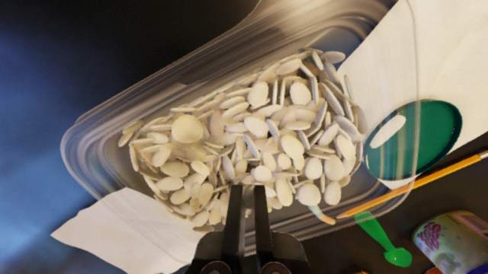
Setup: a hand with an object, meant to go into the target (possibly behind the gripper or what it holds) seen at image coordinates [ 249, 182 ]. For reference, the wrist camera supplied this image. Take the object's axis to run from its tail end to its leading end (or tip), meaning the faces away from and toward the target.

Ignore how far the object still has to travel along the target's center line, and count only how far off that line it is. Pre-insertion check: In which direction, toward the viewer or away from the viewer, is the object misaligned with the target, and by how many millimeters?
Away from the viewer, 9.0 mm
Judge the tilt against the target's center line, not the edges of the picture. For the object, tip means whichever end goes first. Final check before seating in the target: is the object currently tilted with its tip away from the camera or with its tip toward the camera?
It is tilted with its tip 5° toward the camera.
